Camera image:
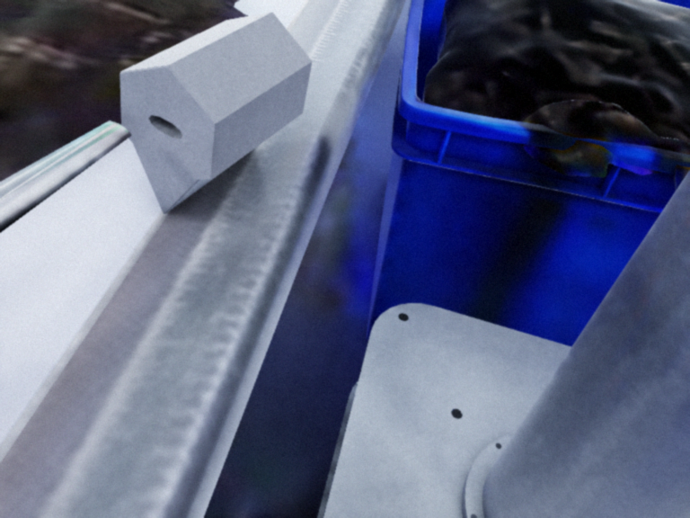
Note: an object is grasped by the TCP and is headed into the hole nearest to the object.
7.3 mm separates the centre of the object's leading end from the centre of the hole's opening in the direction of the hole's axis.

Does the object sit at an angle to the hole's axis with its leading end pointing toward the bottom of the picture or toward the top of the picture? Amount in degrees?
up, 3°

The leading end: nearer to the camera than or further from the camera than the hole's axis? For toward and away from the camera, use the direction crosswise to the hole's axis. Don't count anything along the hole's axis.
further

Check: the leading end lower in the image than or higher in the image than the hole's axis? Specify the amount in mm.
higher, 5.3 mm

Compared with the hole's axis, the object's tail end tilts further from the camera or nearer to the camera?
further

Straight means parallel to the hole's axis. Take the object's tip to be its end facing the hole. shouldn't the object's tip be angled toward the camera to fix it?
no

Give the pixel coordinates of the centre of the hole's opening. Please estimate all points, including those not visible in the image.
(165, 127)

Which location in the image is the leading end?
(121, 127)

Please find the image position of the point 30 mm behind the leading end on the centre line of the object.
(25, 188)

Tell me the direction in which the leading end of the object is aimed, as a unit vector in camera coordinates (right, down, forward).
[0.49, -0.58, 0.65]

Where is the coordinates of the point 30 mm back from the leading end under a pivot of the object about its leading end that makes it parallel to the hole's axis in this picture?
(23, 182)

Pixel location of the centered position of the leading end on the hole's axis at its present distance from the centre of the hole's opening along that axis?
(145, 139)

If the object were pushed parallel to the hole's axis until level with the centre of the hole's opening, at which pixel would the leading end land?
(142, 115)
